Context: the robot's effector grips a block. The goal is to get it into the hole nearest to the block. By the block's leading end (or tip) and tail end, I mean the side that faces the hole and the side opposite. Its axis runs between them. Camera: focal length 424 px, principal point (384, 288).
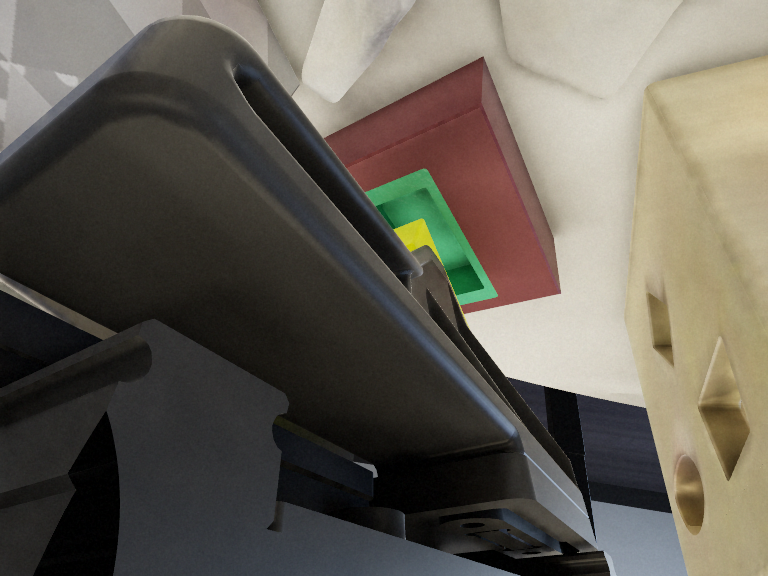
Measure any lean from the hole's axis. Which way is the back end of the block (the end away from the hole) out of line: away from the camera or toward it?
Toward it
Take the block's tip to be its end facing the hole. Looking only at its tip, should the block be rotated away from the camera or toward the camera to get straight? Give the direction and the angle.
Toward the camera, 24.1°
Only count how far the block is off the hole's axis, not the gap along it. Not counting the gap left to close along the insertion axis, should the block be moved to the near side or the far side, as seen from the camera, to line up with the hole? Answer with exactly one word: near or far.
near
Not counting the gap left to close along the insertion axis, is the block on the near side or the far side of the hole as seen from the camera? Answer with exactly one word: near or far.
far
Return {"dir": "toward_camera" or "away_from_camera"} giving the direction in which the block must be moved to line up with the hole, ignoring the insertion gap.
{"dir": "toward_camera"}
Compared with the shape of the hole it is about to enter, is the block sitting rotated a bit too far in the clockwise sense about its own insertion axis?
Yes
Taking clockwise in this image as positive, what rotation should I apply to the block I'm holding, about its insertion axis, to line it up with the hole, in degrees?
-1.9°
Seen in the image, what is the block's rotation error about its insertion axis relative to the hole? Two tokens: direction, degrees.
clockwise 1.9
